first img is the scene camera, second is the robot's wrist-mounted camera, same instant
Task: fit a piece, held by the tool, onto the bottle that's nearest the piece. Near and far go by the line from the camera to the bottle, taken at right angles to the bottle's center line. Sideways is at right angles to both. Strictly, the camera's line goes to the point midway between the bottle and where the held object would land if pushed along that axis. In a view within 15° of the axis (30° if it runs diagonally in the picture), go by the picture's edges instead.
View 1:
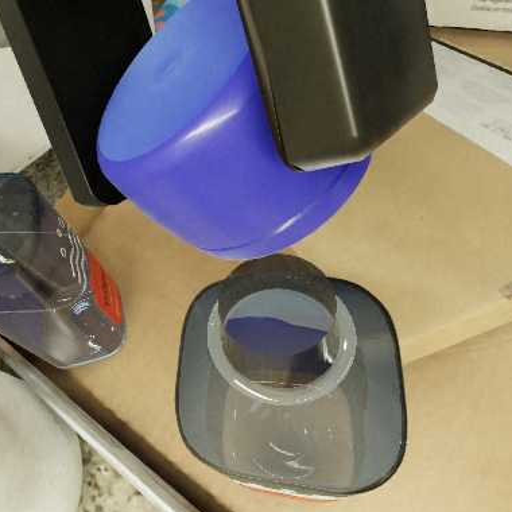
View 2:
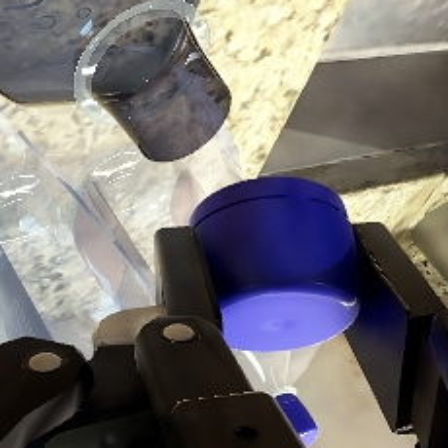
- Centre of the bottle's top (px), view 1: (274, 301)
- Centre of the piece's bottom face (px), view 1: (267, 173)
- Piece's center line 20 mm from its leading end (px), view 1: (180, 79)
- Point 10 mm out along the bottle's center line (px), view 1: (272, 279)
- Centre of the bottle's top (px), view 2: (185, 122)
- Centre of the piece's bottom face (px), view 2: (266, 217)
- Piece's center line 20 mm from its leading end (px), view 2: (277, 315)
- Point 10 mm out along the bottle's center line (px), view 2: (210, 154)
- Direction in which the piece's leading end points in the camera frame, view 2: [-0.04, -0.89, 0.46]
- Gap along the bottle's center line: 32 mm
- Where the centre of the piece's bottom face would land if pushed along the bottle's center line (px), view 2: (180, 104)
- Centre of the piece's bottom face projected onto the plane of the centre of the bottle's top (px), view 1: (275, 275)
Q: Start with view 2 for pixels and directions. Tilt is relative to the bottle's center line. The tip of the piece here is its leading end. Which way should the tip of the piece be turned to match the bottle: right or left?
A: Left
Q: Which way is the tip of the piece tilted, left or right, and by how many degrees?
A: Right, 26.2 degrees
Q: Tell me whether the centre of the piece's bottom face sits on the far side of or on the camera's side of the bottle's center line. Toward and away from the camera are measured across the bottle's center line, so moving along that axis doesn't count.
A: Camera's side
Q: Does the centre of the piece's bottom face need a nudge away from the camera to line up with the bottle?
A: Yes
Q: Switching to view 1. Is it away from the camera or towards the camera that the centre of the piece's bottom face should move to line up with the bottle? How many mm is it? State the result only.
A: Towards, 6 mm
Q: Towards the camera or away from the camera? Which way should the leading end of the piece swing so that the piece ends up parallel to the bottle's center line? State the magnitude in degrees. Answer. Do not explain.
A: Away, 3.0°
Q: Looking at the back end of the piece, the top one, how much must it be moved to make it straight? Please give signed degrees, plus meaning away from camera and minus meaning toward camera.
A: -3.0°
